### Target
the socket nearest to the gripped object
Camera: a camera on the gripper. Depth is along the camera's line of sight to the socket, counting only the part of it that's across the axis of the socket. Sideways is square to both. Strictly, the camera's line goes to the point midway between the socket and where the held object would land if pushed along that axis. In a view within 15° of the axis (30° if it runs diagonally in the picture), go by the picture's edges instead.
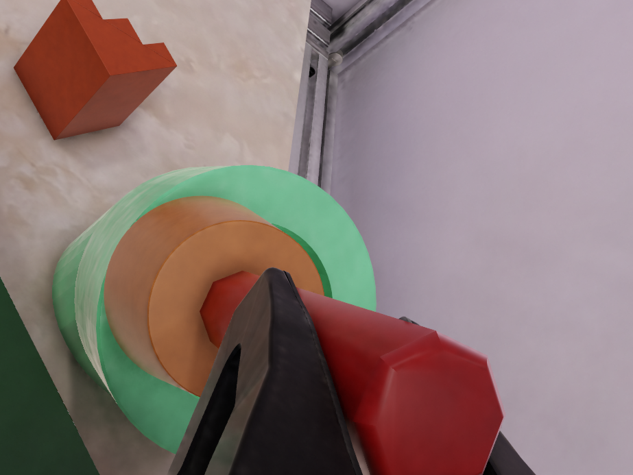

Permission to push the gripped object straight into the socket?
Not yet. Swing the gripped object's rear end 8° away from the camera, pivoting on its leading end. Move the gripped object 22.3 mm away from the camera. Then slide it straight in.
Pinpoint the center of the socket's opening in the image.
(250, 315)
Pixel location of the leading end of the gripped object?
(201, 290)
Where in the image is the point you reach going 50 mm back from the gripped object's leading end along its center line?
(238, 310)
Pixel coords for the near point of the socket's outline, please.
(168, 274)
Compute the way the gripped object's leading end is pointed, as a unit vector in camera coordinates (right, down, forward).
[-0.31, 0.01, 0.95]
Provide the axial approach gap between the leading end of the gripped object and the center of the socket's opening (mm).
4.6 mm
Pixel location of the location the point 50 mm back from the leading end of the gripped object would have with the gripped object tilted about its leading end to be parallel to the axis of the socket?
(260, 319)
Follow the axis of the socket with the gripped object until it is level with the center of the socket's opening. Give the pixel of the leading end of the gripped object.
(197, 288)
